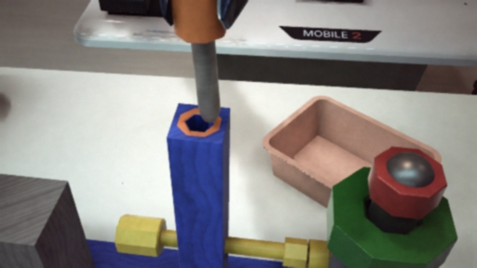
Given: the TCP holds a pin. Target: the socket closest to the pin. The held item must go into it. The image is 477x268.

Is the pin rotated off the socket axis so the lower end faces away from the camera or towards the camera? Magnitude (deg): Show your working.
If it were straight, the pin would be seen about 50° from end-on
It's seen about 52° from end-on
Its top leans 52 - 50 = 2° away from the camera, so its lower end points towards the camera
Answer: 2° towards

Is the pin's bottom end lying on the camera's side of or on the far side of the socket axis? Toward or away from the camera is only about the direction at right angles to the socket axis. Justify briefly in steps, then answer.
Lower end at [210, 118], socket at [199, 122]
Gap along the axis ≈ 6.0 mm
Pushed straight in, it lands at [210, 128]
Its miss has a component of 6.5 px towards the camera
Scale that way ≈ 1.39 px/mm
Offset = 6.5 / 1.39 = 4.7 mm
Answer: camera's side

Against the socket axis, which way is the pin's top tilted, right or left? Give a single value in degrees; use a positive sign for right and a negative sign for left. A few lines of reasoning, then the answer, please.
Lower end at [210, 118]
50 mm back along its center line: [200, 18]
If it were straight, that would be at [208, 20]
The difference has a component of 7.5 px left
At about 2.56 px/mm, that's 7.5 / 2.56 = 2.9 mm
Its top leans asin(2.9 / 50) = 3° that way, so its lower end points right
Answer: -3

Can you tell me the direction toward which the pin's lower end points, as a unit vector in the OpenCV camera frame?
[0.04, 0.77, 0.64]
